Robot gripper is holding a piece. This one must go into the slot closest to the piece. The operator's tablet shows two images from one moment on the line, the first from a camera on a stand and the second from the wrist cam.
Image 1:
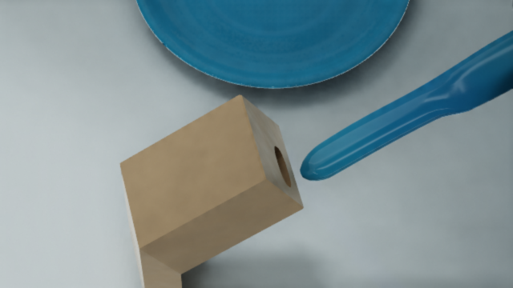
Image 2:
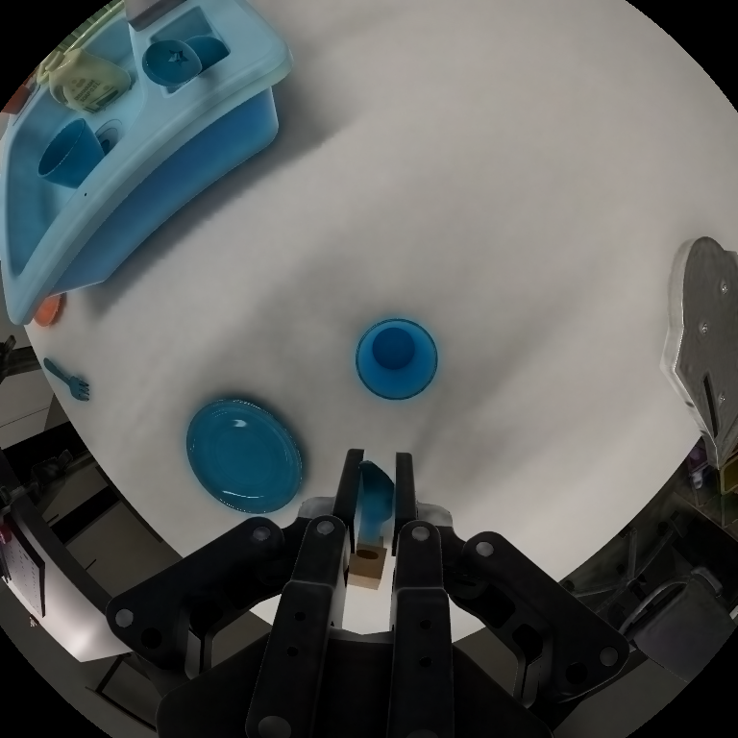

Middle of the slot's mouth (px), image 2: (367, 554)
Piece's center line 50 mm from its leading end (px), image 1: (447, 91)
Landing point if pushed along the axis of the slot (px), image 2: (368, 542)
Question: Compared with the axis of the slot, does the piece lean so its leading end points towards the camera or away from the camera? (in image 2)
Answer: Away
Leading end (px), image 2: (369, 541)
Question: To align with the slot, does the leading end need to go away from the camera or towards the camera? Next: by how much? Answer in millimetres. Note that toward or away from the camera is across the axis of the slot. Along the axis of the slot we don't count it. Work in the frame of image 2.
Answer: Towards, 9 mm
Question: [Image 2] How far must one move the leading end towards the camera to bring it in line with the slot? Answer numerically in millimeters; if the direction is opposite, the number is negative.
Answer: +9
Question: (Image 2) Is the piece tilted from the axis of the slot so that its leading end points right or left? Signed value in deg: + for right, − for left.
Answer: -1
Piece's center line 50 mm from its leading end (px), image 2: (372, 516)
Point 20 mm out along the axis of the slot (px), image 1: (341, 134)
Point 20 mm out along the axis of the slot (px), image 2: (367, 545)
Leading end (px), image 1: (302, 173)
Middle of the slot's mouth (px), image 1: (282, 166)
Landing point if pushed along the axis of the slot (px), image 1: (296, 176)
